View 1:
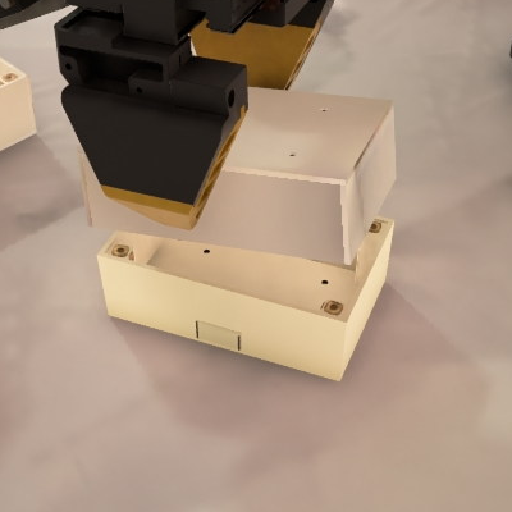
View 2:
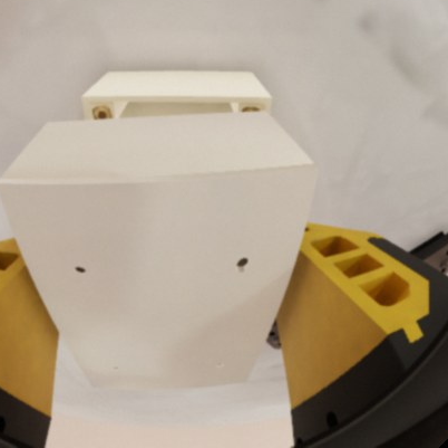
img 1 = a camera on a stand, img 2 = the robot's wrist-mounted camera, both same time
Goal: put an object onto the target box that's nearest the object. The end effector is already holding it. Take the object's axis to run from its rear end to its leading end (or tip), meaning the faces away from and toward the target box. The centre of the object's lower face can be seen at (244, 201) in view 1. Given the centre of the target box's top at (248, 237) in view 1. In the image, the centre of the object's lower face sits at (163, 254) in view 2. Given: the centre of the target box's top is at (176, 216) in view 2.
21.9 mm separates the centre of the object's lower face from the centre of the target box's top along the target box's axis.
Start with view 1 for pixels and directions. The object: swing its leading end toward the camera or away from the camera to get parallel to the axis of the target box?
Away
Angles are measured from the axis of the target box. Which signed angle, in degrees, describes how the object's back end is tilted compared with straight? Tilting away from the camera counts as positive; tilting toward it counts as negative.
+8°
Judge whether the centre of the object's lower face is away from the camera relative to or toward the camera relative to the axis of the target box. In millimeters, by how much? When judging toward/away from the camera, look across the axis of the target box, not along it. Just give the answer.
Toward, 3 mm
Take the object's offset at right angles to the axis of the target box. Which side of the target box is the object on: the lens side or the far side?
the lens side
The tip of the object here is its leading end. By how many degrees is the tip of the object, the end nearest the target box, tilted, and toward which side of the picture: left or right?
4° to the right
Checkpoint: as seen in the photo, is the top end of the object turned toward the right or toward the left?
left
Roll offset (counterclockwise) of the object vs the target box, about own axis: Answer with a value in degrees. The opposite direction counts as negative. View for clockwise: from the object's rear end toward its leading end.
+1
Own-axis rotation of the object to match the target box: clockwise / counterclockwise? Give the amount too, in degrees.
Clockwise, 1°
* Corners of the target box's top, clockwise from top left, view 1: (165, 164), (395, 219), (346, 323), (96, 255)
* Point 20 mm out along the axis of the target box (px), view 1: (247, 200)
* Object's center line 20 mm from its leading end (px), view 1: (241, 158)
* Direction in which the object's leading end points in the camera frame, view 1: [0.07, 0.83, 0.56]
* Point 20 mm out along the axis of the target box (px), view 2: (172, 250)
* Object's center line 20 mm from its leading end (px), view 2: (164, 294)
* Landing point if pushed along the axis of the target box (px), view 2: (168, 215)
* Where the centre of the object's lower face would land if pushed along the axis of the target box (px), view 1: (245, 241)
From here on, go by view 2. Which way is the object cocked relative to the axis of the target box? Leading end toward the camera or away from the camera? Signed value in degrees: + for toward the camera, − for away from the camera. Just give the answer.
-7
